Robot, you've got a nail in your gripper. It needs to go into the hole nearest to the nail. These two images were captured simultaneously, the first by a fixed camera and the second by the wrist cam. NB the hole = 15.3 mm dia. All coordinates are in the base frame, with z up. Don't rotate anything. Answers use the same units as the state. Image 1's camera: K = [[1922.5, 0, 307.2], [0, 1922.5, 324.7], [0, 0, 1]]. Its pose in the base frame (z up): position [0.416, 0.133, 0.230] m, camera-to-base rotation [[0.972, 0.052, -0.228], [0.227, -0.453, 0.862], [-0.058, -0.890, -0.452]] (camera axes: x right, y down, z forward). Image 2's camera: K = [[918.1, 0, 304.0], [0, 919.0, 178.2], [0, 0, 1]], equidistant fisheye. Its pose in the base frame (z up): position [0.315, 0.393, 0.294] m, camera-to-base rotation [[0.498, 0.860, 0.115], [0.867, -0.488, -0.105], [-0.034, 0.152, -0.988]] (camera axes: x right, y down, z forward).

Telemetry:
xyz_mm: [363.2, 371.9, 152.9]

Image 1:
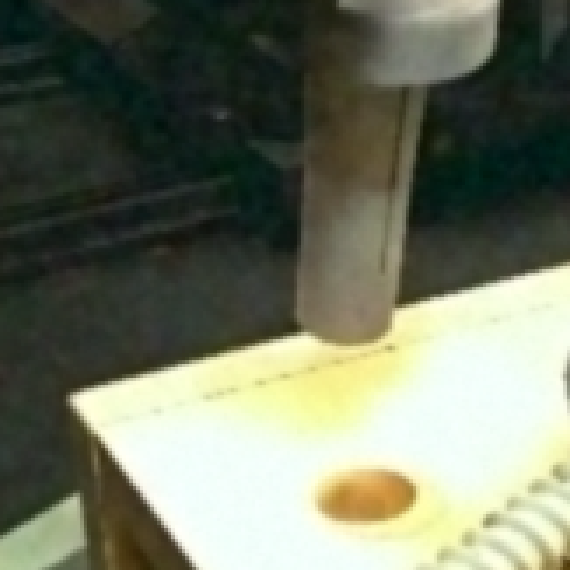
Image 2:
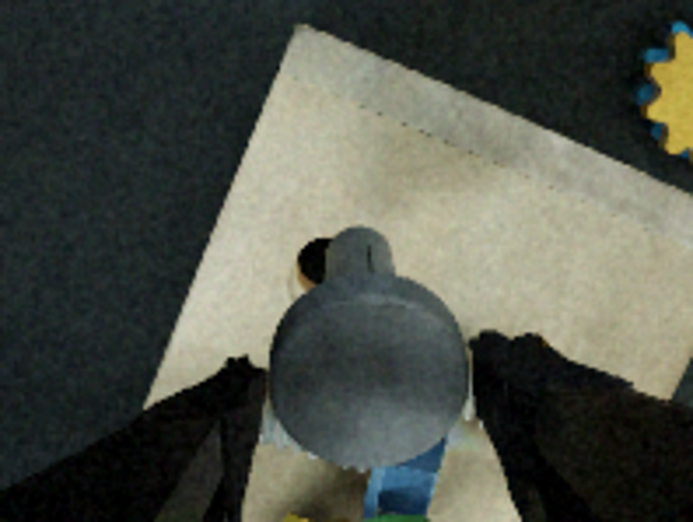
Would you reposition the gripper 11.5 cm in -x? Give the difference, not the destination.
[-115.0, 0.0, 0.0]
